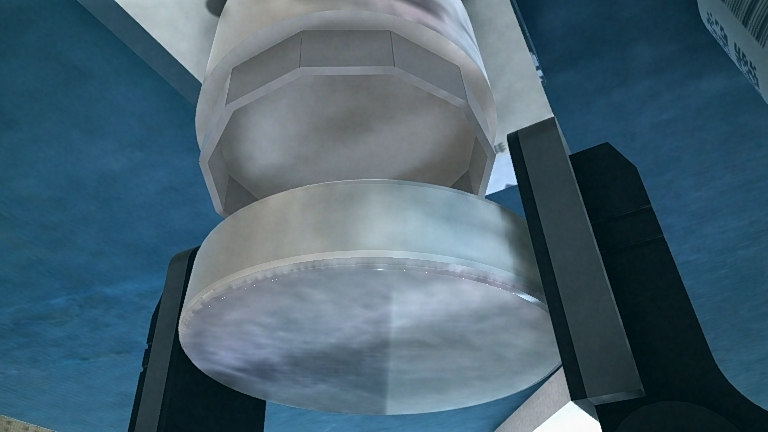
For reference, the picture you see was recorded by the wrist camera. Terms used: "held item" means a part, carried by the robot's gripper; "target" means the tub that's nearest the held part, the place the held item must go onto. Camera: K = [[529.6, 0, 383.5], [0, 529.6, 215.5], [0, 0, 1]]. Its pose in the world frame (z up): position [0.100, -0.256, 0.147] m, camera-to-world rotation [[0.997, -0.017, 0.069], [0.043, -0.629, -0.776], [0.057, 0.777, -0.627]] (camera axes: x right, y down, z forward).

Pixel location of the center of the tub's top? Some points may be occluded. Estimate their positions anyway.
(350, 185)

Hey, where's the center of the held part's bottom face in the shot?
(377, 289)

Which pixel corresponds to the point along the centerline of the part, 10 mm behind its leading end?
(376, 346)

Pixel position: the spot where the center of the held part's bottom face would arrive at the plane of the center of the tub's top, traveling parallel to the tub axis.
(372, 205)

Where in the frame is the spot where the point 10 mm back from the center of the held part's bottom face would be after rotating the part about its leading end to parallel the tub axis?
(380, 344)

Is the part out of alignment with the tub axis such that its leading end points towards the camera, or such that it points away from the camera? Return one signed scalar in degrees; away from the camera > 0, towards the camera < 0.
-3

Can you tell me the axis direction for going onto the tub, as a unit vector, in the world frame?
[0.00, 0.00, -1.00]

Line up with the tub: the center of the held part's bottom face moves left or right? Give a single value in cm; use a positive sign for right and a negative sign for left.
-0.39

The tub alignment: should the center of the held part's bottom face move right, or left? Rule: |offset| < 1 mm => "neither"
Left

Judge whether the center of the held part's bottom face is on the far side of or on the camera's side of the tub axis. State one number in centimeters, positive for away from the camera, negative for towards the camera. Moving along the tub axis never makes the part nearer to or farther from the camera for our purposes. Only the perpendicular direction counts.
0.56

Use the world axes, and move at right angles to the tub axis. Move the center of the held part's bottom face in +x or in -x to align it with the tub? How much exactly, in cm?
0.41 cm -x

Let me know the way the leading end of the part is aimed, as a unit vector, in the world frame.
[0.06, 0.05, -1.00]

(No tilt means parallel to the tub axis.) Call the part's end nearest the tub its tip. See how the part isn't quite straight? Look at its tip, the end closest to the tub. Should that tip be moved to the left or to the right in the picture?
Left

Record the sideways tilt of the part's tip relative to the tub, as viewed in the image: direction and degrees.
Right, 4°
